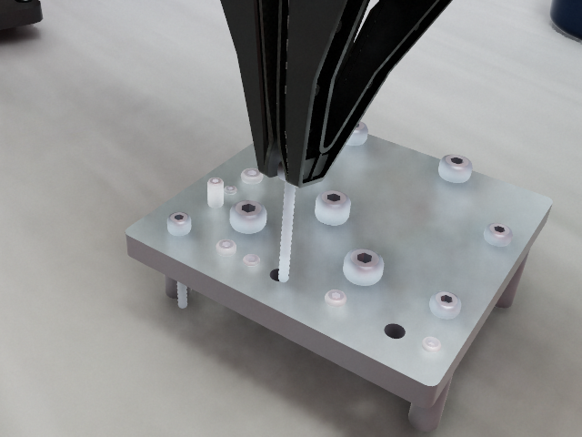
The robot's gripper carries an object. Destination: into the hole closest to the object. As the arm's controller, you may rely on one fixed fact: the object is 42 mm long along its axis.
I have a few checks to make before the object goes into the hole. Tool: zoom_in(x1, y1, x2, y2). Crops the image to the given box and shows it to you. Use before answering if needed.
zoom_in(200, 180, 350, 330)
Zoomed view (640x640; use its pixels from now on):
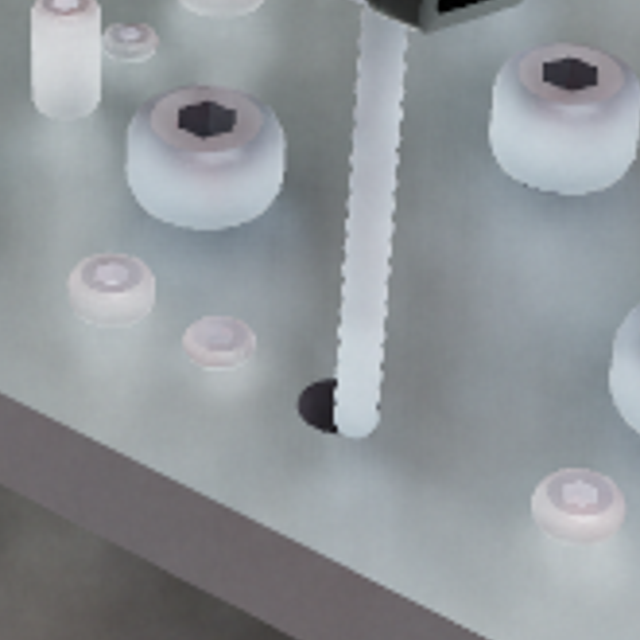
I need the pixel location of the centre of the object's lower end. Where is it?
(355, 425)
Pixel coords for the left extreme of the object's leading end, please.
(332, 423)
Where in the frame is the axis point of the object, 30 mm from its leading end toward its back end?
(380, 73)
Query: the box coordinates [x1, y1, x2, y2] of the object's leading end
[332, 410, 378, 440]
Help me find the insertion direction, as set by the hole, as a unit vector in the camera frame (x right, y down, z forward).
[-0.06, 0.81, 0.58]
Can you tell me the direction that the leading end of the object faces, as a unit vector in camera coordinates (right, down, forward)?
[-0.06, 0.82, 0.57]
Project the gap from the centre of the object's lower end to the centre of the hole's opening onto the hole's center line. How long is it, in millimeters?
1.6 mm
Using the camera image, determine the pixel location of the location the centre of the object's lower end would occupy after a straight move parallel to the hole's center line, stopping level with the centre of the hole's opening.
(354, 442)
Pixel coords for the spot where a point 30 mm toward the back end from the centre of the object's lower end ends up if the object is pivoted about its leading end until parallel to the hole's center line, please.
(377, 78)
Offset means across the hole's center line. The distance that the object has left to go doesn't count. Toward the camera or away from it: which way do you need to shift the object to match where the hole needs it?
Away
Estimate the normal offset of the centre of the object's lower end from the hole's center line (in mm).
4.1 mm
